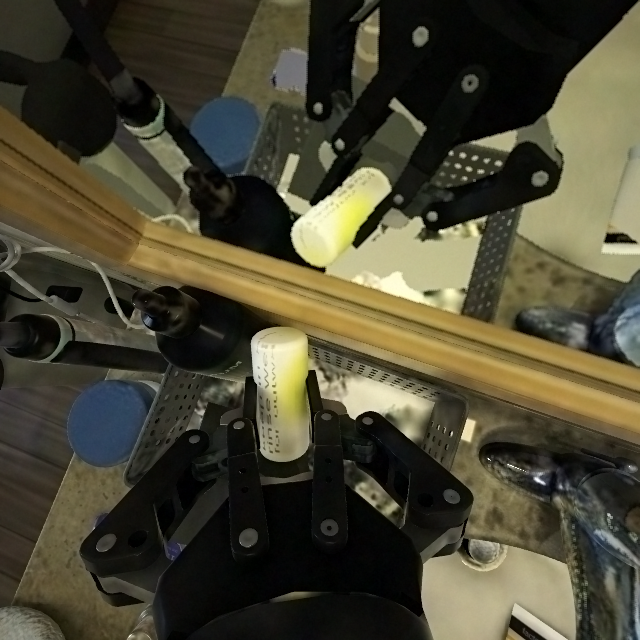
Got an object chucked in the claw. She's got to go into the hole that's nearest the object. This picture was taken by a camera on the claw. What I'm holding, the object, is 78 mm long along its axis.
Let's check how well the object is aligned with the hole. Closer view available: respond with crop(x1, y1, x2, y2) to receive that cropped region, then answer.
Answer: crop(200, 300, 420, 520)
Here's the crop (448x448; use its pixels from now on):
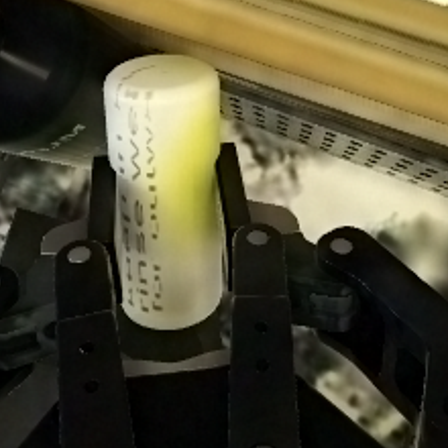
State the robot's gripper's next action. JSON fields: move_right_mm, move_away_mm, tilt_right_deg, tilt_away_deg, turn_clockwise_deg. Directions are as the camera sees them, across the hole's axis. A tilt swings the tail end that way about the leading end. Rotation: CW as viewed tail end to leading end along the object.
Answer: {"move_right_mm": -0.6, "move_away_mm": 2.1, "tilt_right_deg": 21, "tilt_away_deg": 13, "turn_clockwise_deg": 0}
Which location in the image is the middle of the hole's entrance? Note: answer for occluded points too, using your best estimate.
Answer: (155, 335)
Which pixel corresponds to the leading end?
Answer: (172, 300)
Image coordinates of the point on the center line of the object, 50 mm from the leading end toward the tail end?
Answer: (162, 160)
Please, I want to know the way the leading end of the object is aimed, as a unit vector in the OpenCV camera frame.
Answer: [0.02, 0.93, 0.36]
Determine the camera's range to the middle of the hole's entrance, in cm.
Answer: 24.7 cm
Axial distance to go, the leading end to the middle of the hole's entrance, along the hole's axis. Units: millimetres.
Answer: 15 mm
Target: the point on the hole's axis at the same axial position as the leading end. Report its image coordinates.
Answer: (171, 296)
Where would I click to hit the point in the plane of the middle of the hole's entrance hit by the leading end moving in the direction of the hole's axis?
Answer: (155, 339)
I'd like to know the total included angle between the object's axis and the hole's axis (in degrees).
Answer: 25°
